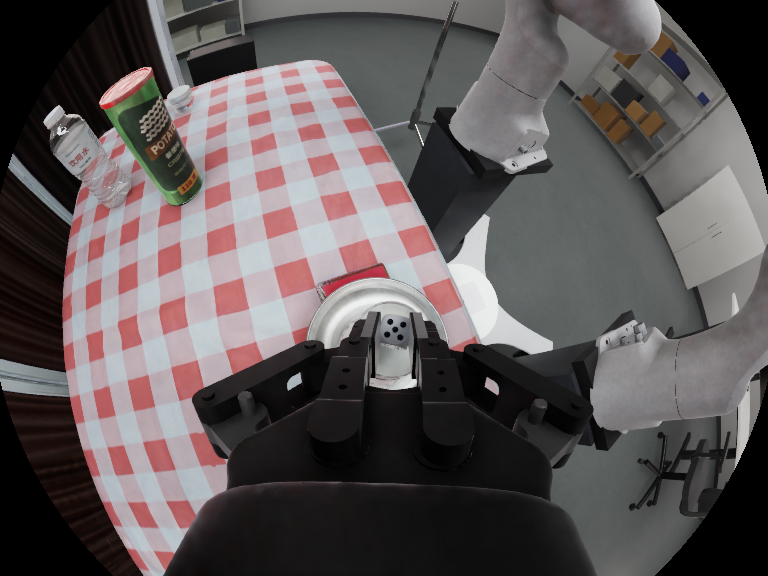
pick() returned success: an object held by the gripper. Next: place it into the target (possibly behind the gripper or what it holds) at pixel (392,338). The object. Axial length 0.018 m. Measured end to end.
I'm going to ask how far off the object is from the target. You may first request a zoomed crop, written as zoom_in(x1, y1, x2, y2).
zoom_in(310, 260, 450, 400)
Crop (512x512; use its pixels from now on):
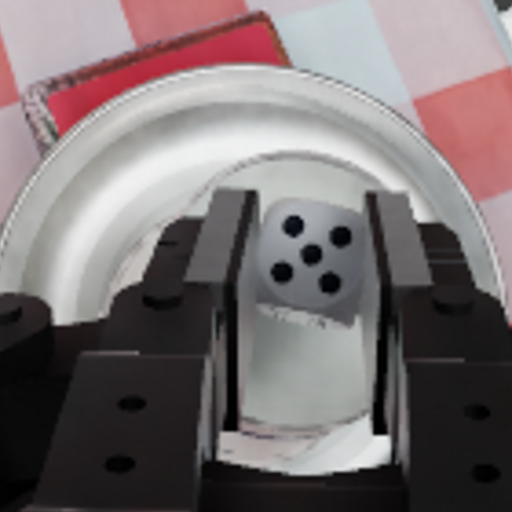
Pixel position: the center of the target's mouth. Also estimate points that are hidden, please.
[300, 288]
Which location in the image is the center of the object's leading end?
[312, 274]
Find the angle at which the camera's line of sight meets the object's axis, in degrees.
10°
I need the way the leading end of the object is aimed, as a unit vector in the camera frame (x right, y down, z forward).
[0.04, 0.34, 0.94]
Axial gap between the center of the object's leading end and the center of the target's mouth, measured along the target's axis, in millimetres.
Unclear when looking along the axis: roughly 0 to 18 mm. A look from the side would settle it.
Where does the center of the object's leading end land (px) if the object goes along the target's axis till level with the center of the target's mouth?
[296, 286]
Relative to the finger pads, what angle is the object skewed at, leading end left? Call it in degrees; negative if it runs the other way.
0
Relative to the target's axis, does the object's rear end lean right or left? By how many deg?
left, 12°
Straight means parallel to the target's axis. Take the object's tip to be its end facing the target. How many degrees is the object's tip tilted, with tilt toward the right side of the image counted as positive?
12°
